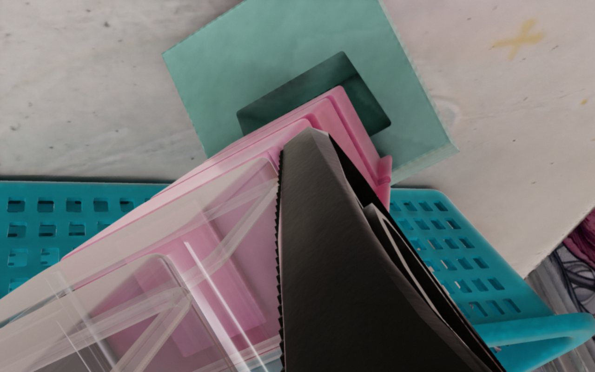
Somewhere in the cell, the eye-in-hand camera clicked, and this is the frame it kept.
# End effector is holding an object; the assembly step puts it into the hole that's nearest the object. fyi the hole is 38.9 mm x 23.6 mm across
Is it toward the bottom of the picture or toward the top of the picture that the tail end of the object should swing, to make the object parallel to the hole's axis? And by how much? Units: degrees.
11.7 deg up

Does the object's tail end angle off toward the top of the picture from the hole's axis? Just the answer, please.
no

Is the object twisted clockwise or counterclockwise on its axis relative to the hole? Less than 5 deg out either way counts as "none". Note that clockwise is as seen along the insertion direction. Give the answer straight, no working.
none

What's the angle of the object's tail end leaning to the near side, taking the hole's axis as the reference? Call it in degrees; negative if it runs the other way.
+12.1

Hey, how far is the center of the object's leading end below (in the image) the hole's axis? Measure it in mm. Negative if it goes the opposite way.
+8

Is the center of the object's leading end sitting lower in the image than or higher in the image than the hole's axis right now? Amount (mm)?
8 mm lower

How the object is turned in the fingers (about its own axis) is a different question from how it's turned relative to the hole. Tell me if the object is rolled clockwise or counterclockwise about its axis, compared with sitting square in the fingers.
clockwise

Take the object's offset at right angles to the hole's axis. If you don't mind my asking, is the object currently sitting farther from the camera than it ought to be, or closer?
closer

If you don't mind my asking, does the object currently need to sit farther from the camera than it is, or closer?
farther
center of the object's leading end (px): [306, 153]
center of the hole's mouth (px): [307, 120]
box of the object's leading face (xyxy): [231, 83, 382, 217]
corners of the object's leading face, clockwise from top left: [231, 143], [341, 83], [382, 163], [273, 217]
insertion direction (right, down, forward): [0.31, 0.00, 0.95]
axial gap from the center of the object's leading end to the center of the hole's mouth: 4 mm
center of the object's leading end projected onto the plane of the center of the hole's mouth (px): [311, 154]
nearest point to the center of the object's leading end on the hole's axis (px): [301, 118]
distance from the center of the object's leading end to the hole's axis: 9 mm
